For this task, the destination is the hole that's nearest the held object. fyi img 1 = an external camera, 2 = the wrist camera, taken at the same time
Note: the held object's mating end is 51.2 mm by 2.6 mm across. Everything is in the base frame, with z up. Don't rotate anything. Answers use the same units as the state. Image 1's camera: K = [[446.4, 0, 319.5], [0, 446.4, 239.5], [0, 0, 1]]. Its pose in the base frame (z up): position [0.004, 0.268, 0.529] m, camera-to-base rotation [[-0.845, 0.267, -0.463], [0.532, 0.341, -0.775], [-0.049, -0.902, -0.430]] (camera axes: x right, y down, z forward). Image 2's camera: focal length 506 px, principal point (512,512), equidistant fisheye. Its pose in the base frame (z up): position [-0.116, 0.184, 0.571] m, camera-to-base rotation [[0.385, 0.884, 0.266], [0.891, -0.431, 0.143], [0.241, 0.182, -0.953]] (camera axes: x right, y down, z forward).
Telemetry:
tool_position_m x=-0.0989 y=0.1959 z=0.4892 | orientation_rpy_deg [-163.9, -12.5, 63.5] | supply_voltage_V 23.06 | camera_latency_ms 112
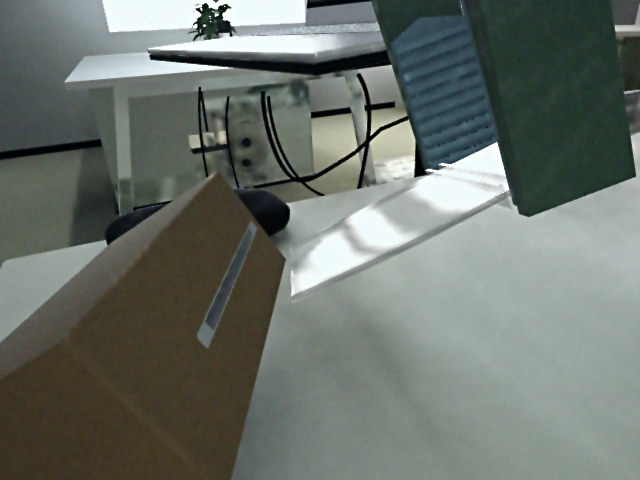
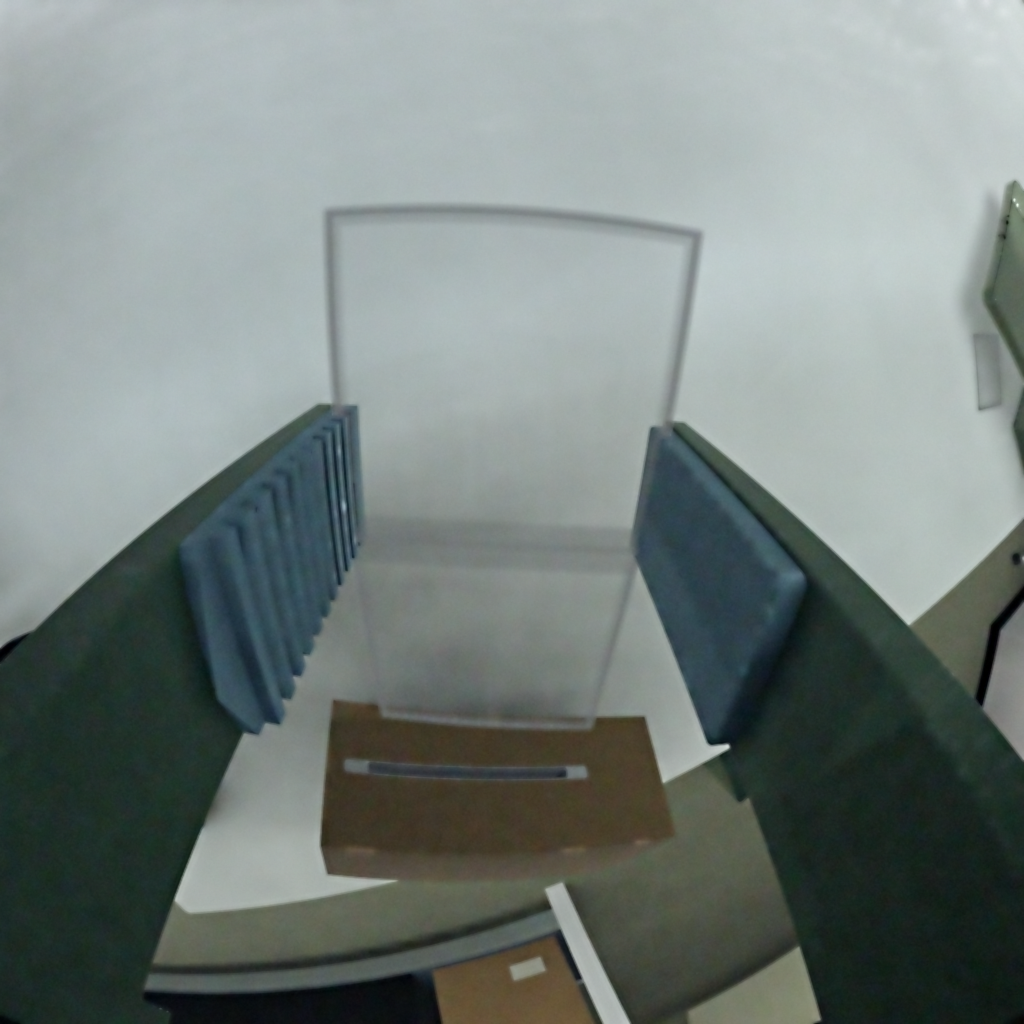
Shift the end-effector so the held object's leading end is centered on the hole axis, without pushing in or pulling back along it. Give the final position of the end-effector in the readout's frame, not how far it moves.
x=-0.0964 y=0.1927 z=0.4958
